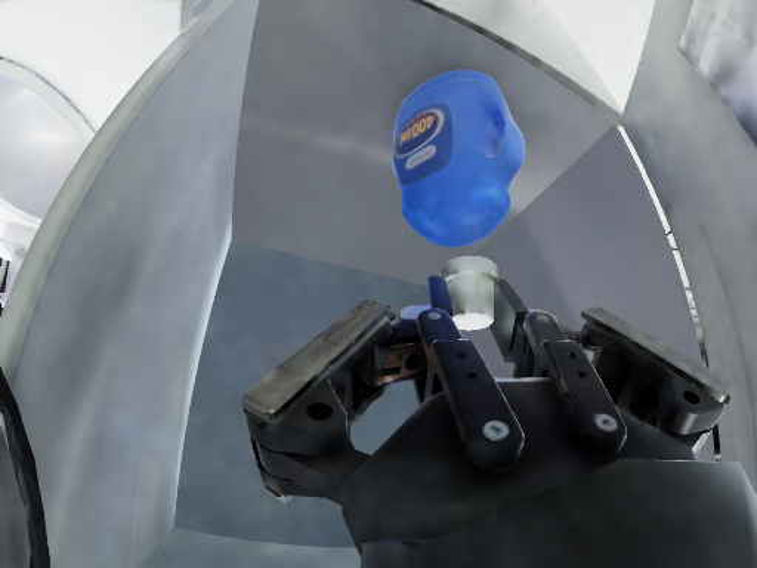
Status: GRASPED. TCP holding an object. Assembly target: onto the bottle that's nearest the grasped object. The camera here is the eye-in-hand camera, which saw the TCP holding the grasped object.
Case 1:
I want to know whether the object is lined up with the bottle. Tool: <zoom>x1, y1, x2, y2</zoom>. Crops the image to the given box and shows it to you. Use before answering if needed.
<zoom>400, 200, 550, 350</zoom>
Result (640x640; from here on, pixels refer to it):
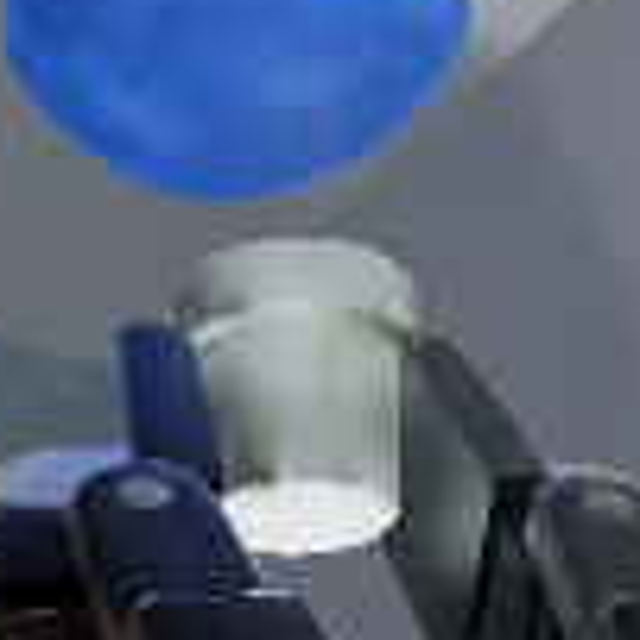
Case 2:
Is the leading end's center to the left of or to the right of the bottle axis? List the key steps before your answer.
Leading end at [291, 299], bottle at [265, 163]
Gap along the axis ≈ 14.8 mm
Pushed straight on, it lands at [282, 181]
Its miss has a component of 15.1 px to the right
Scale that way ≈ 9.25 px/mm
Offset = 15.1 / 9.25 = 1.6 mm
Final answer: Right
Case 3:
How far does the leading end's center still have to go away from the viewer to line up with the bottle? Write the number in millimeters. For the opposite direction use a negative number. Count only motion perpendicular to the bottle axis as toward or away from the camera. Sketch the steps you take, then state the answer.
Leading end at [291, 299], bottle at [265, 163]
Gap along the axis ≈ 14.8 mm
Pushed straight on, it lands at [282, 181]
Its miss has a component of 20.0 px away from the viewer
Scale that way ≈ 5.22 px/mm
Offset = 20.0 / 5.22 = 3.8 mm
Final answer: -3.8
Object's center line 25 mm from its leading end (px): [300, 523]
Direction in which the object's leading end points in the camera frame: [0.07, -0.89, 0.45]
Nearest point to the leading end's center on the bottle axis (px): [274, 281]
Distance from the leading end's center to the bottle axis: 4.2 mm
